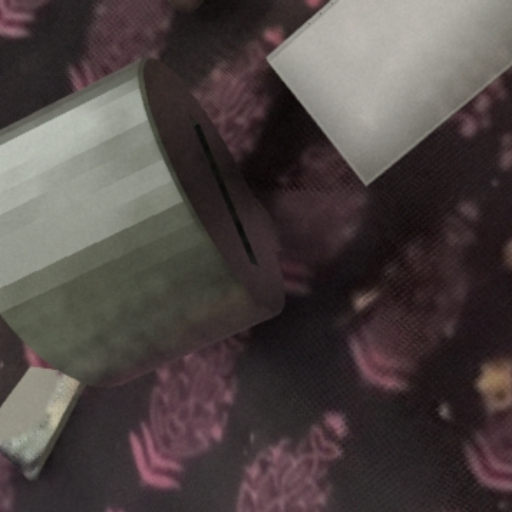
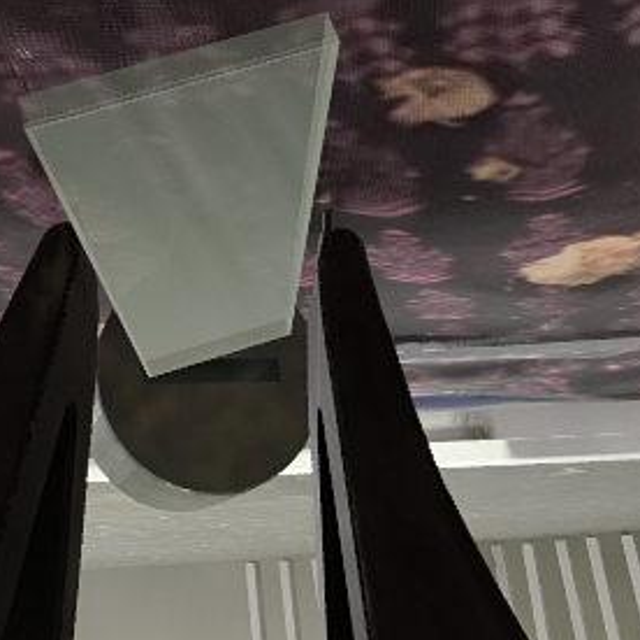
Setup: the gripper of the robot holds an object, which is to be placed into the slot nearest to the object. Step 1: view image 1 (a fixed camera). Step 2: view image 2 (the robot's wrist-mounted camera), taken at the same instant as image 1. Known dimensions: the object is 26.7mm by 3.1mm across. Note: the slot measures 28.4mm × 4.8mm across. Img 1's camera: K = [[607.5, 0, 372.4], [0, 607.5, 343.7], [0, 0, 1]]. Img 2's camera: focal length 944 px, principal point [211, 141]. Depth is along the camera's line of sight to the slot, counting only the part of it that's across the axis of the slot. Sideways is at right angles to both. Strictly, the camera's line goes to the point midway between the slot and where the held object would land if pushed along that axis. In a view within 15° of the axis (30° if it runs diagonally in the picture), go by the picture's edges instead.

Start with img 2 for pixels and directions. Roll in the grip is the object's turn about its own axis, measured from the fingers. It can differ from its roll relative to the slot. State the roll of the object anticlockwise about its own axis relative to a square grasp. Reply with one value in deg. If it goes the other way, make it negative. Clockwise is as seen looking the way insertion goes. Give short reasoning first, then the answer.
Across its leading end, its midline runs from [147, 369] to [287, 326]
Square in the fingers, that would run from [144, 347] to [291, 348]
So it's rolled about 17° anticlockwise
Answer: +17

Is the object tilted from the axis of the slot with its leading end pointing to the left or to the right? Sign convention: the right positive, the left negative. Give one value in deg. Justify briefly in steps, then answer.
Leading end at [217, 347]
50 mm back along its center line: [206, 266]
If it were straight, that would be at [301, 257]
The difference has a component of 92.1 px to the left
At about 7.18 px/mm, that's 92.1 / 7.18 = 12.8 mm
Its back end leans asin(12.8 / 50) = 15° that way, so its leading end points to the right
Answer: +15

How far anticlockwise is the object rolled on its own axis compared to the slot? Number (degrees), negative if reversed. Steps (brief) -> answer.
Across its leading end, its midline runs from [147, 369] to [287, 326]
Matched to the slot, that would run from [144, 353] to [291, 342]
So it's rolled about 13° anticlockwise
Answer: +13

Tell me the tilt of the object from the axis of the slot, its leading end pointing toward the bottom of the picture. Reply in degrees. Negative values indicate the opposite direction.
-2
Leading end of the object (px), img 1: [317, 124]
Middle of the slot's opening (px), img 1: [224, 191]
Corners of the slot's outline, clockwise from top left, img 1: [188, 113], [199, 123], [259, 266], [250, 263]
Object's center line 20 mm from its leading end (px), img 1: [408, 47]
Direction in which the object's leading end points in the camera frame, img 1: [-0.78, 0.62, 0.10]
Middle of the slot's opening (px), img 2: [212, 370]
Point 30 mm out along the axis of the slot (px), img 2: [250, 331]
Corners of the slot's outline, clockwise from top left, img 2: [142, 359], [278, 358], [281, 381], [142, 384]
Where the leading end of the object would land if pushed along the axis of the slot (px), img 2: [195, 372]
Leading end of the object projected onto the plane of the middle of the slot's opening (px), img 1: [216, 172]
